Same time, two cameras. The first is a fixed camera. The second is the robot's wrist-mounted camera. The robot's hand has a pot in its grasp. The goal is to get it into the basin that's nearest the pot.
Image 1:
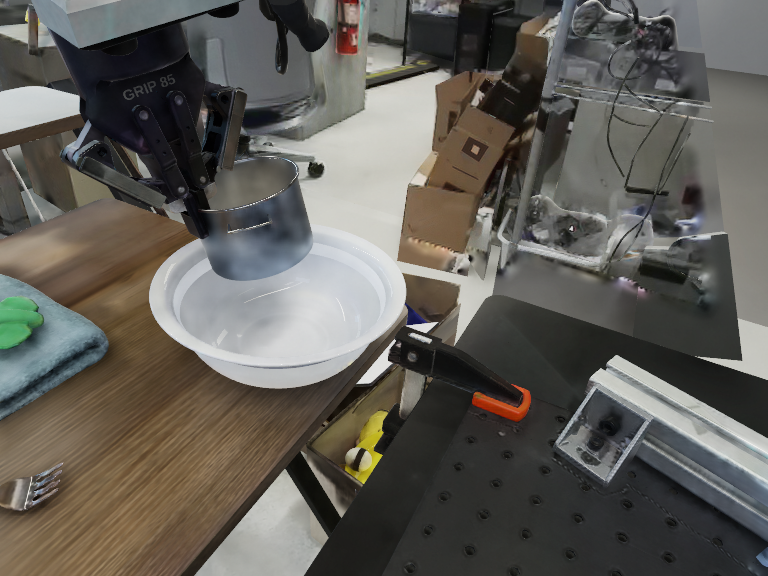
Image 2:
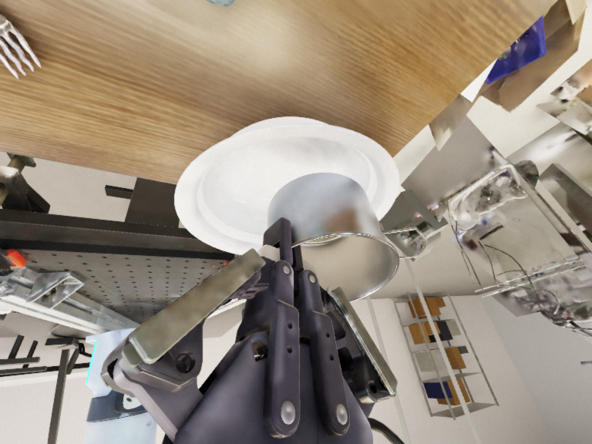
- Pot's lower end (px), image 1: x=263, y=250
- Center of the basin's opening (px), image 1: x=284, y=282
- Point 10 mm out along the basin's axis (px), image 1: x=284, y=272
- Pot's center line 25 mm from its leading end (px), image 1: x=254, y=225
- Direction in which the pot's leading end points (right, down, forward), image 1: [0.15, 0.80, 0.58]
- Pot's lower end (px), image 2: x=317, y=213
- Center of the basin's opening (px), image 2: x=289, y=216
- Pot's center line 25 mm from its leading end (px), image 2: x=321, y=234
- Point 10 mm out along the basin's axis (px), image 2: x=290, y=224
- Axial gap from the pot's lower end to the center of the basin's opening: 14.4 mm
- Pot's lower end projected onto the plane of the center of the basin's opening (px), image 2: x=314, y=200
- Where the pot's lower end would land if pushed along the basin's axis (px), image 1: x=263, y=265

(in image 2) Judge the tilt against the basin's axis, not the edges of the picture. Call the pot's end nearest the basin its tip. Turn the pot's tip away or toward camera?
toward

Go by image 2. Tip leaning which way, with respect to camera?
Away from the camera.

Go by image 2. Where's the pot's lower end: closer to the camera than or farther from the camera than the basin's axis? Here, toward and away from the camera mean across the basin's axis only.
Closer

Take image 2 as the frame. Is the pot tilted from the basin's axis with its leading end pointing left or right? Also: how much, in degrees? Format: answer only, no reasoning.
1° right

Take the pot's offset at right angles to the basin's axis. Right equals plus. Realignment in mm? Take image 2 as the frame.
-27.1 mm

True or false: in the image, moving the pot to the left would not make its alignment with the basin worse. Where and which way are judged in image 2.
True

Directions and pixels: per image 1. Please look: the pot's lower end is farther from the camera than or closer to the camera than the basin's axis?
Farther

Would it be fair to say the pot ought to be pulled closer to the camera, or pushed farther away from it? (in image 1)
pulled
